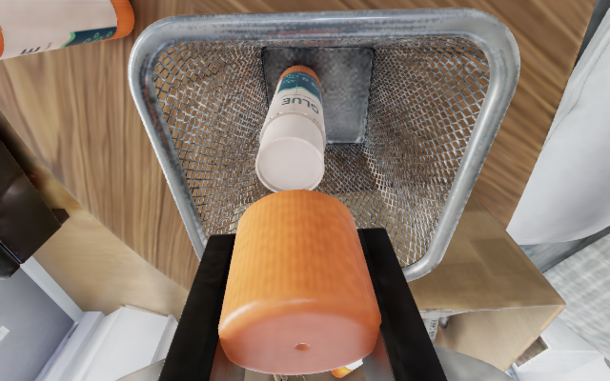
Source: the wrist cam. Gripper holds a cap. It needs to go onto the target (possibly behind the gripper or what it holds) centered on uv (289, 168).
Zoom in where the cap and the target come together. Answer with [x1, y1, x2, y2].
[90, 11, 460, 381]
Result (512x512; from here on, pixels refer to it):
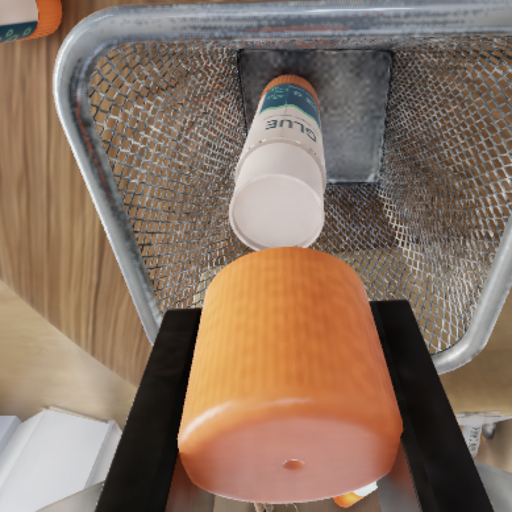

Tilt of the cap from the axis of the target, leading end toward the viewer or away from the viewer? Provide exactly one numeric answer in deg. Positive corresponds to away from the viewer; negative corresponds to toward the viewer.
-1

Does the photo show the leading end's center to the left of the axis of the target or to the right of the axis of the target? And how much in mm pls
Right, 3.6 mm

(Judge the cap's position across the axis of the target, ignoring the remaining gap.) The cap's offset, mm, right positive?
3.6 mm

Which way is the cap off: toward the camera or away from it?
Toward the camera, 2.3 mm.

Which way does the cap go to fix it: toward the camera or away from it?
Away from the camera, 2.3 mm.

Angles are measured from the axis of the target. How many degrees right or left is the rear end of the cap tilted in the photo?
4° right.

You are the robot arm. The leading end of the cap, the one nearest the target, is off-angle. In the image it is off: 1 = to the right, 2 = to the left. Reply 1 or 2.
2

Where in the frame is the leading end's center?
(286, 309)

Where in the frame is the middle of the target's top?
(276, 218)

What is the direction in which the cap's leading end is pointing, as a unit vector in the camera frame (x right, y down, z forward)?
[-0.06, -0.61, 0.79]

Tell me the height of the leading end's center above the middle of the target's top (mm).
32.8 mm

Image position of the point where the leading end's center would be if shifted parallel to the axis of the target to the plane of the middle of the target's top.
(291, 211)
